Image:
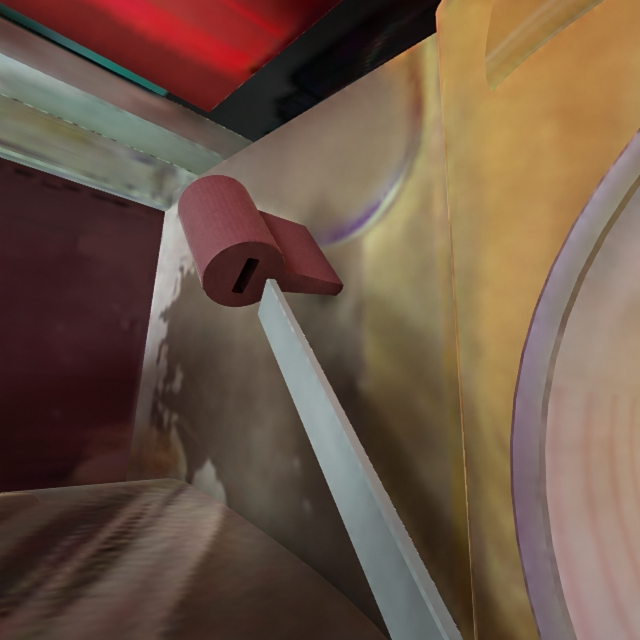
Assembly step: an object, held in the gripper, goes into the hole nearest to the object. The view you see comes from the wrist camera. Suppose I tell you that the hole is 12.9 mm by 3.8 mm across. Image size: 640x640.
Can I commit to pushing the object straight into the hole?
No. Swing the object's back end 11° away from the camera, pivoting on its leading end. Turn it 9° clockwise, as seen from its back end. Move the object 2.9 mm left. Then guide it straight in.
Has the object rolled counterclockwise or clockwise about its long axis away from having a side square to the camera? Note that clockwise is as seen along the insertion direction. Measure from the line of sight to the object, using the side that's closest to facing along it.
clockwise
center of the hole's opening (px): (245, 276)
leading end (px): (266, 296)
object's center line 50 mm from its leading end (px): (332, 441)
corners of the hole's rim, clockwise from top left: (248, 257), (260, 259), (242, 293), (231, 292)
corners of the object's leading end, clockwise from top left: (266, 277), (275, 278), (265, 314), (256, 314)
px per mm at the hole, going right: 3.5
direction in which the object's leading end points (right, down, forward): [-0.34, -0.57, 0.75]
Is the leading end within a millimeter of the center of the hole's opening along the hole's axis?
no
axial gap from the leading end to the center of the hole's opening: 10.6 mm
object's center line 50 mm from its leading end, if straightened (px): (343, 462)
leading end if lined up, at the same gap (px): (256, 301)
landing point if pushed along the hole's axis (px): (254, 272)
